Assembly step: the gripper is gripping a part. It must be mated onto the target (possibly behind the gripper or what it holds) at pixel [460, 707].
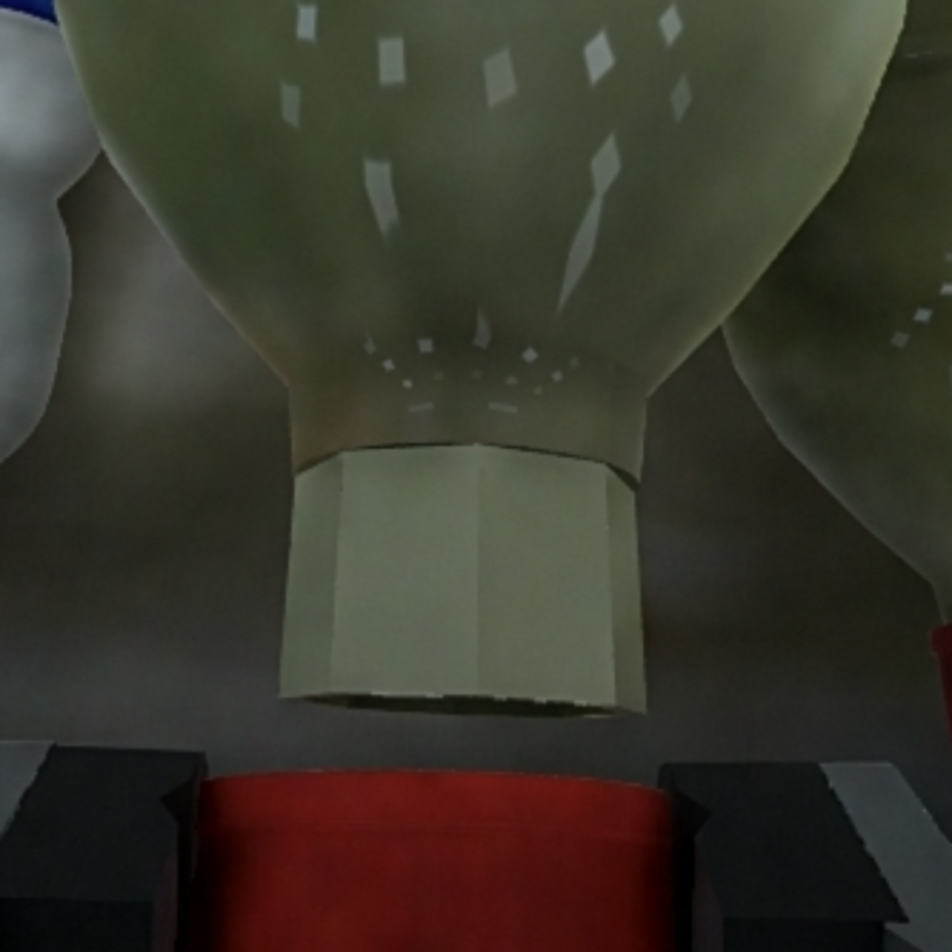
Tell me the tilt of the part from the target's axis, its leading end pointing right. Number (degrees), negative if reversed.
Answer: -1
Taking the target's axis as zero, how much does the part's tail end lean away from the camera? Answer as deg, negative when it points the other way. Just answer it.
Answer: -4
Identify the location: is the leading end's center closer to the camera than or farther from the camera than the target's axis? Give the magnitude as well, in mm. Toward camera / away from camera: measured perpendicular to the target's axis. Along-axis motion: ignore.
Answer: Unclear from this view: probably between 11.0 mm closer and 2.0 mm farther. A closer look or another angle would help.
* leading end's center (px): x=432, y=791
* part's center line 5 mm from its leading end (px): x=431, y=883
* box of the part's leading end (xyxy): [194, 768, 672, 808]
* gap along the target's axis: 5.0 mm
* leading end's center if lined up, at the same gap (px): x=459, y=792
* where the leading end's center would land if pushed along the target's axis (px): x=434, y=704
